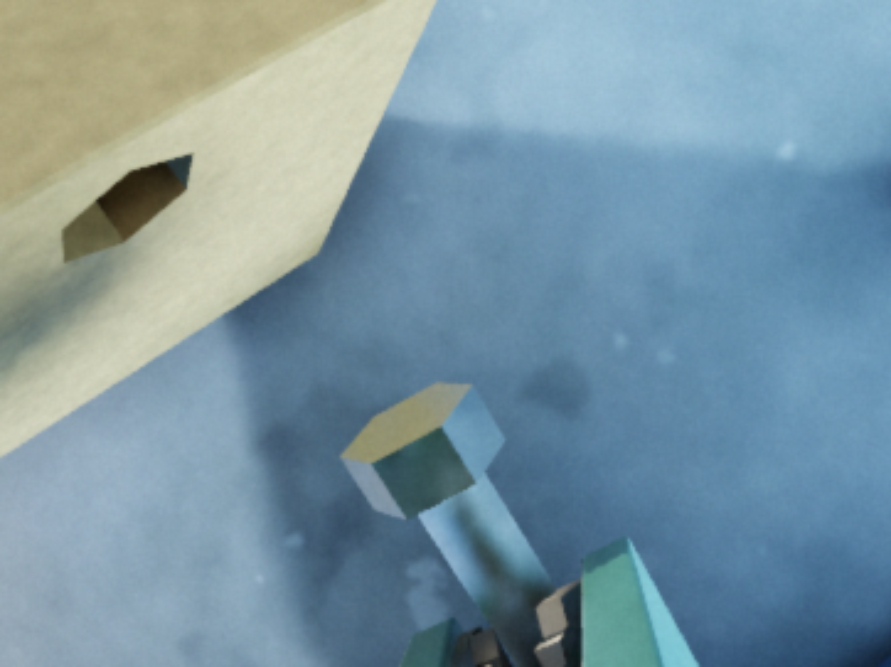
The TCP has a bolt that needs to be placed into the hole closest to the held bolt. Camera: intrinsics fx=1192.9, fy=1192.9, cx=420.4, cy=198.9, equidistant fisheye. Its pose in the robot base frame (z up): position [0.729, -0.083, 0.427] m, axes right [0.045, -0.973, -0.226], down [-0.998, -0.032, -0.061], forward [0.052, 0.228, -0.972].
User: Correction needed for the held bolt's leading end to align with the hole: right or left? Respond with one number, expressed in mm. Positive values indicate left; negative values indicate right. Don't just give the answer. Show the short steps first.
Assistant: Leading end at (405, 421), hole at (127, 208)
Gap along the axis ≈ 25.7 mm
Pushed straight in, it lands at (202, 152)
Its miss has a component of 93.4 px right
Scale that way ≈ 12.96 px/mm
Offset = 93.4 / 12.96 = 7.2 mm
Answer: 7.2

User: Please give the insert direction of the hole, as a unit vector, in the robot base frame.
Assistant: [0.75, 0.66, 0.00]

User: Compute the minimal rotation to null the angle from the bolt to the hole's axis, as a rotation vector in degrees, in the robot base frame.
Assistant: [-12, 14, 11]

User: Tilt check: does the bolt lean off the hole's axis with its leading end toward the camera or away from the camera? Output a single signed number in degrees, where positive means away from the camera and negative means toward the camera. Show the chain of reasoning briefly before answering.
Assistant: If it were straight, the bolt would be seen about 87° from end-on
It's seen about 107° from end-on
Its rear end leans 107 - 87 = 20° away from the camera, so its leading end points toward the camera
Answer: -20

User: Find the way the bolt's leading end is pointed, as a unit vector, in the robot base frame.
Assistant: [0.82, 0.48, 0.31]

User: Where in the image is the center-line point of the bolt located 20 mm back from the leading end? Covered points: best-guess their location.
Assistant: (534, 625)

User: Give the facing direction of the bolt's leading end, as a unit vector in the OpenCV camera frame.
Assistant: [-0.50, -0.85, -0.15]

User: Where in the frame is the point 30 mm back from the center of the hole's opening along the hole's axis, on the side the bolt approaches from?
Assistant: (363, 527)

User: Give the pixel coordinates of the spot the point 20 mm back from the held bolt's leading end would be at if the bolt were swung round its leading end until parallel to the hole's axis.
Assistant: (574, 634)
